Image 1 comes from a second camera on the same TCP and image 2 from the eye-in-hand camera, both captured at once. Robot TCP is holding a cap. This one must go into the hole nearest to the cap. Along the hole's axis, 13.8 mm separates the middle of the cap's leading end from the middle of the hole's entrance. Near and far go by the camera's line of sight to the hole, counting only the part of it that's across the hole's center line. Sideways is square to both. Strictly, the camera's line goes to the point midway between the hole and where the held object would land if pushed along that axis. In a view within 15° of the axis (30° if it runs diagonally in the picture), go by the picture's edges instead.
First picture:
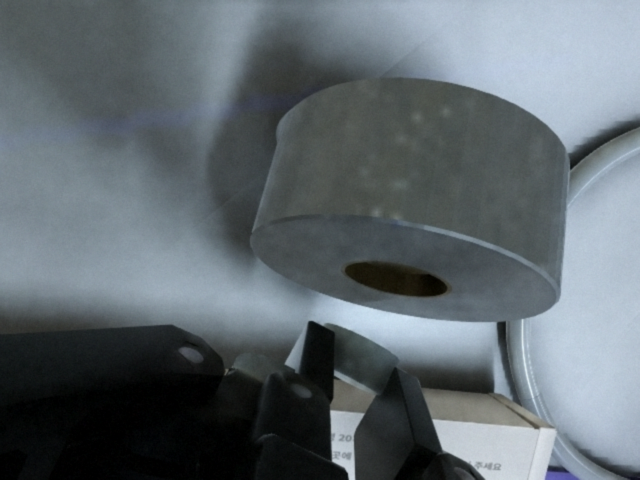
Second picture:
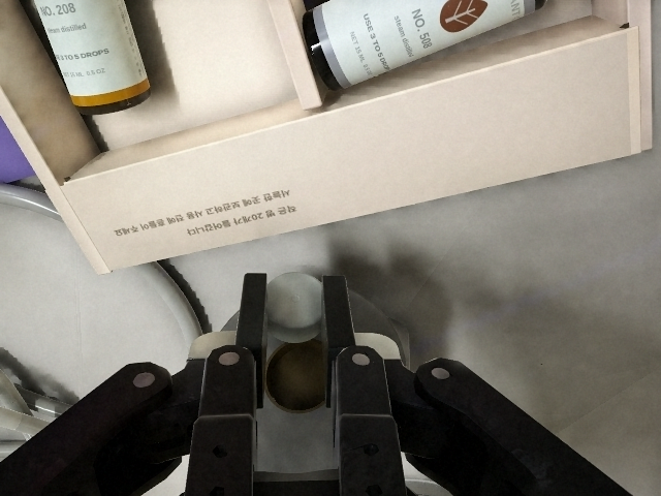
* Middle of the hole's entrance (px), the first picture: (395, 280)
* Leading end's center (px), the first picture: (361, 342)
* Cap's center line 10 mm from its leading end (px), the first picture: (344, 378)
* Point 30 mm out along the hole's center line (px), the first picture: (371, 408)
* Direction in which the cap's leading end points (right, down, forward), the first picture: [0.45, -0.85, 0.28]
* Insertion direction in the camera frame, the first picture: [0.22, -0.92, 0.32]
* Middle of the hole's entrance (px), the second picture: (300, 374)
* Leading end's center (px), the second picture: (294, 313)
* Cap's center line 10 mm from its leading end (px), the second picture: (295, 298)
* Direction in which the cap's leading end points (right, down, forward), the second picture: [-0.07, 0.58, 0.81]
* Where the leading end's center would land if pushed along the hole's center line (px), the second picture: (303, 329)
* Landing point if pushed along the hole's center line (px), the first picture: (371, 292)

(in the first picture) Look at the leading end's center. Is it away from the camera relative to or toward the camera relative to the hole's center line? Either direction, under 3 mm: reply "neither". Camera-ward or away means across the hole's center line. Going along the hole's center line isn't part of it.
Away

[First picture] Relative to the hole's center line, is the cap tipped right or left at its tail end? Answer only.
Left

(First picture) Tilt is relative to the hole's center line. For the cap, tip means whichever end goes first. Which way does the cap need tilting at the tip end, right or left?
Left

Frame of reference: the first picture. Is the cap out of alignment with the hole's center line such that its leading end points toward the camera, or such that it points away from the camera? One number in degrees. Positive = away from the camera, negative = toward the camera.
0
